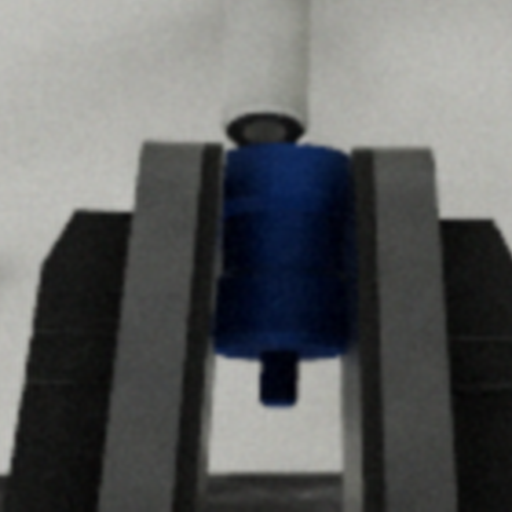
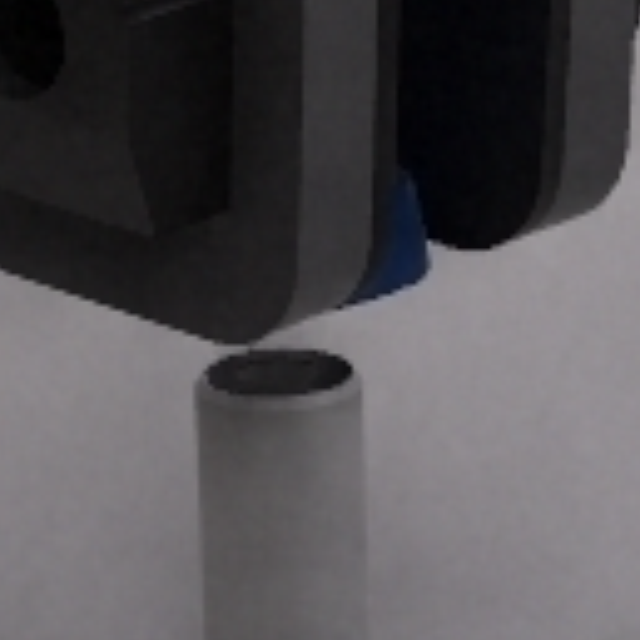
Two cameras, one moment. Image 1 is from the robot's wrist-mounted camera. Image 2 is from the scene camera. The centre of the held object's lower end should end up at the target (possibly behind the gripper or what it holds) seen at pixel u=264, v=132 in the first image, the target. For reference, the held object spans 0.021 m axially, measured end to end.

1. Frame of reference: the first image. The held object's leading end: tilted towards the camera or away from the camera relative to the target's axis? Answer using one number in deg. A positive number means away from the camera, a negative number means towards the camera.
-14
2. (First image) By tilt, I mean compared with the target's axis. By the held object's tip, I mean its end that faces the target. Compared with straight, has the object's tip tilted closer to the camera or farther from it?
Closer to the camera.
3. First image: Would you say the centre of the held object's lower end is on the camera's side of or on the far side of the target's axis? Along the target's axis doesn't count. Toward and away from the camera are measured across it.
Camera's side
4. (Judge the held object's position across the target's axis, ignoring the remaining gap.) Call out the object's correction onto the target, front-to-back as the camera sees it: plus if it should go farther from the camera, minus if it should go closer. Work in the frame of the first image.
+3.4 mm
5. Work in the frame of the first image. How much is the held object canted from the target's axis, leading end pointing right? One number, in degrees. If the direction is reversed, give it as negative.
1
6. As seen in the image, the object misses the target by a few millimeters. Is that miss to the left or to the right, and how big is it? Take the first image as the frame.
To the right, 2.0 mm
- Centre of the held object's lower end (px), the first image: (286, 160)
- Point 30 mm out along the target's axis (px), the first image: (254, 465)
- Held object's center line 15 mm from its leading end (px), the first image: (280, 336)
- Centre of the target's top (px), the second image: (278, 371)
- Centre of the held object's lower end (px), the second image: (303, 300)
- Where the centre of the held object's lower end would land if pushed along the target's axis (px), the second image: (306, 395)
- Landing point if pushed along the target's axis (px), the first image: (287, 114)
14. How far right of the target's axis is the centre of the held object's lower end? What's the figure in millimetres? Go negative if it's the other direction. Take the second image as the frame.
1.3
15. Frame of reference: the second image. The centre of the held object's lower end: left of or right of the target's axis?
Right
